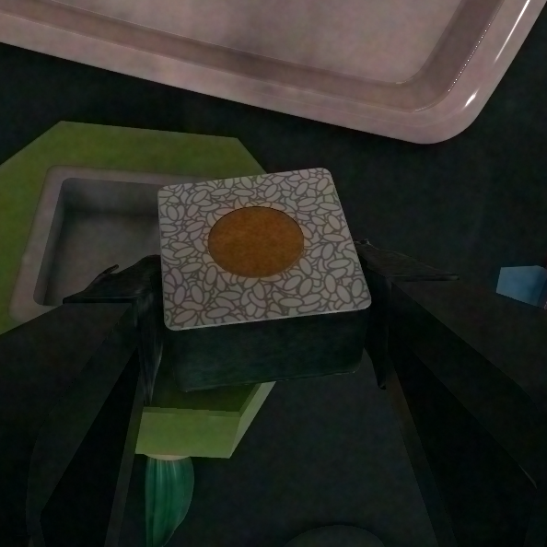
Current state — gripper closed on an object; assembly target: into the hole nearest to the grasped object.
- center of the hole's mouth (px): [135, 241]
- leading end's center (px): [256, 306]
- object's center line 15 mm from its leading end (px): [255, 260]
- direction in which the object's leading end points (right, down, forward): [0.03, 0.72, 0.70]
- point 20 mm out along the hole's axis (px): [137, 181]
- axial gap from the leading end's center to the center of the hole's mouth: 8 mm
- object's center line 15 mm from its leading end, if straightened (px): [268, 260]
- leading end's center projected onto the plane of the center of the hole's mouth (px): [251, 328]
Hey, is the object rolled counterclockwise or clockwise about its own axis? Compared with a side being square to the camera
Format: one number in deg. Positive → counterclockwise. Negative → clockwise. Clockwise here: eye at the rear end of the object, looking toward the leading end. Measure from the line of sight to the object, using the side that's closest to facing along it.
7
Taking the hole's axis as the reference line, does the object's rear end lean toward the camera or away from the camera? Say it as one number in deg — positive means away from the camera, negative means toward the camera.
-1
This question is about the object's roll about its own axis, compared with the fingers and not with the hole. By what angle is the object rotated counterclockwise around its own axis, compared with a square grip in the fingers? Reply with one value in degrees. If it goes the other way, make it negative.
5
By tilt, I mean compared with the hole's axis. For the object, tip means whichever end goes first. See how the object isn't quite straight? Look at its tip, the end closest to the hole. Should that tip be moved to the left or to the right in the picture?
Left
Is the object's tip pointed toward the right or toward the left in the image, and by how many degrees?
Toward the right, 10°
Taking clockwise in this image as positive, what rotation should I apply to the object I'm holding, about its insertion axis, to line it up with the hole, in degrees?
+7°
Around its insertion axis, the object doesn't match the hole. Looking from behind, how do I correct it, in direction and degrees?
Clockwise by 7°
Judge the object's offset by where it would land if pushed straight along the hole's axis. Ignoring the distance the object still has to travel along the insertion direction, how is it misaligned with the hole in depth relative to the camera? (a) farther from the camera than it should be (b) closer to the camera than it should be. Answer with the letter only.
b
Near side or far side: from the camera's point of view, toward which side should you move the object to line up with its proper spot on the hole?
Far side
